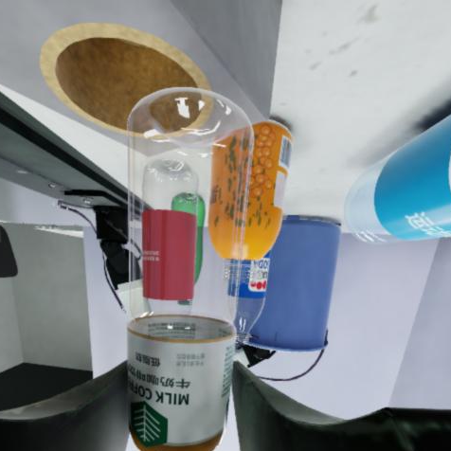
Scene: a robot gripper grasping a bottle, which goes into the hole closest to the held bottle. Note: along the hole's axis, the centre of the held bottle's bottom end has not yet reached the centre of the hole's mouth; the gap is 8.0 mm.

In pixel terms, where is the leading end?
[192, 122]

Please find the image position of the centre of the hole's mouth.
[134, 98]

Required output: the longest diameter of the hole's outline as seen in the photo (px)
153 px

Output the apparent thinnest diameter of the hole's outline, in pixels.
86 px

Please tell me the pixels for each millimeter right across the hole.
2.6

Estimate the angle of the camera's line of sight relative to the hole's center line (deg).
63°

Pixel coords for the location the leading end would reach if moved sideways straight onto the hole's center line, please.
[134, 122]

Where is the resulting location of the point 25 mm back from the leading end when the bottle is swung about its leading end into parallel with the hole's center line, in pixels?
[189, 191]

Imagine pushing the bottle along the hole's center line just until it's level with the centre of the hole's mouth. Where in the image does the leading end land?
[193, 98]

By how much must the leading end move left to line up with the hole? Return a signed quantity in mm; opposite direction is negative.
23.2

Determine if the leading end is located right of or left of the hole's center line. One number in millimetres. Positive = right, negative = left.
23.2

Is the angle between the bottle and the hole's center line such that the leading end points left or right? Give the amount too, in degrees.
right, 1°

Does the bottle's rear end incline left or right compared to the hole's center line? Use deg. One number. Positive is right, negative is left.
-1

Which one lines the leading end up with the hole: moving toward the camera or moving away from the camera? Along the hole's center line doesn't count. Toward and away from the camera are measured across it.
away

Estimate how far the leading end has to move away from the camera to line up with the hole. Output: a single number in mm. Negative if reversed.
6.4

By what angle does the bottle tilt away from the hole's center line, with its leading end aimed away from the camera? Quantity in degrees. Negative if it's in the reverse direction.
1

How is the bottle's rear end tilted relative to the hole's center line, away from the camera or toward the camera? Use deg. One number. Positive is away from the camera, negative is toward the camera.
-1
